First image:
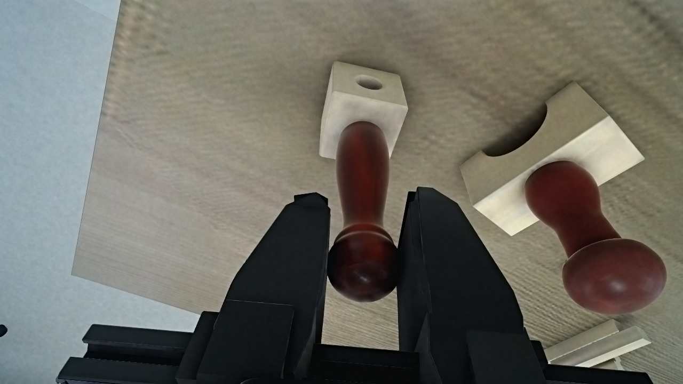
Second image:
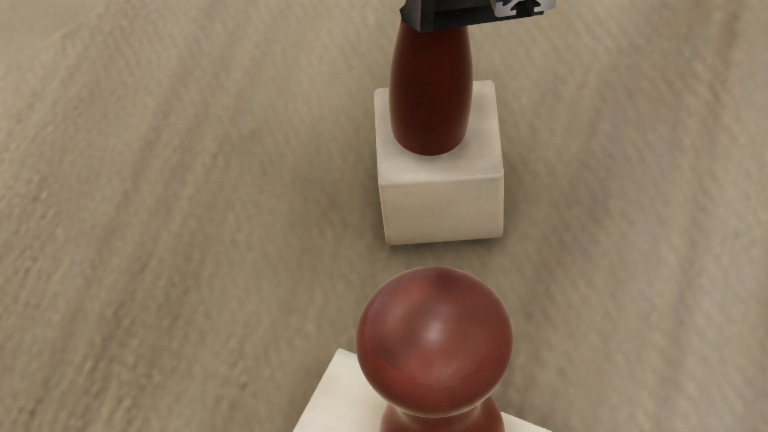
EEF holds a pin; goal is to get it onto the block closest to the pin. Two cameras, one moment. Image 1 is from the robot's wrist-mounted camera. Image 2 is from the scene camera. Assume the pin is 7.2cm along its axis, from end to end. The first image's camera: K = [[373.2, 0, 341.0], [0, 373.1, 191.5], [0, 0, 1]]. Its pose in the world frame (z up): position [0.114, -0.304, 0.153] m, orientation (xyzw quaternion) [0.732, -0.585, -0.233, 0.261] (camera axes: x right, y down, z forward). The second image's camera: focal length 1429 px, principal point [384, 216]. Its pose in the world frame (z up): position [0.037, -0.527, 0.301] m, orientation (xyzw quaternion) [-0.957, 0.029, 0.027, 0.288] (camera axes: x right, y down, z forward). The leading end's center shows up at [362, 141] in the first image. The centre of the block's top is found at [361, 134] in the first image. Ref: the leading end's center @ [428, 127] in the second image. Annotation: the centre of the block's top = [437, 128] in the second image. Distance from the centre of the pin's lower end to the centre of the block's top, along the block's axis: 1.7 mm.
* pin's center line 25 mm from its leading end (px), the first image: [362, 178]
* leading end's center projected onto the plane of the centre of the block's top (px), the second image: [429, 131]
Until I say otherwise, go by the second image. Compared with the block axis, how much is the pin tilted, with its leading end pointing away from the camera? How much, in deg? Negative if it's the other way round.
-1
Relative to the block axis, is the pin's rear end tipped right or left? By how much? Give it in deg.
4° right
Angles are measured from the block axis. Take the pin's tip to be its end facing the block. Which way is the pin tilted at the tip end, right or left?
Left
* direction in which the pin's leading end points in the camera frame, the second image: [0.00, 0.57, 0.82]
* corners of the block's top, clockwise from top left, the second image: [373, 86], [494, 76], [504, 173], [377, 182]
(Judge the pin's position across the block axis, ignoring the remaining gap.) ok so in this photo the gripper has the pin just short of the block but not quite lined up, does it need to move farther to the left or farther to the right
farther to the right
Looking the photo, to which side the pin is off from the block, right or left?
Left
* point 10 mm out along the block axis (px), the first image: [361, 149]
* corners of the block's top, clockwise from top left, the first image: [332, 92], [409, 108], [386, 170], [318, 157]
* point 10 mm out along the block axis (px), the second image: [435, 102]
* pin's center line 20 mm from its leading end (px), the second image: [431, 72]
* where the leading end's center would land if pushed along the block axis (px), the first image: [362, 138]
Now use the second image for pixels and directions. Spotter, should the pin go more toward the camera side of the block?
No
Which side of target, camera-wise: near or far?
Near.
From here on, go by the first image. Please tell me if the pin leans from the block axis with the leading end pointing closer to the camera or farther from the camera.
farther
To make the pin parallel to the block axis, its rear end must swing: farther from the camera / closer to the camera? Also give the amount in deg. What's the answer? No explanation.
4° farther
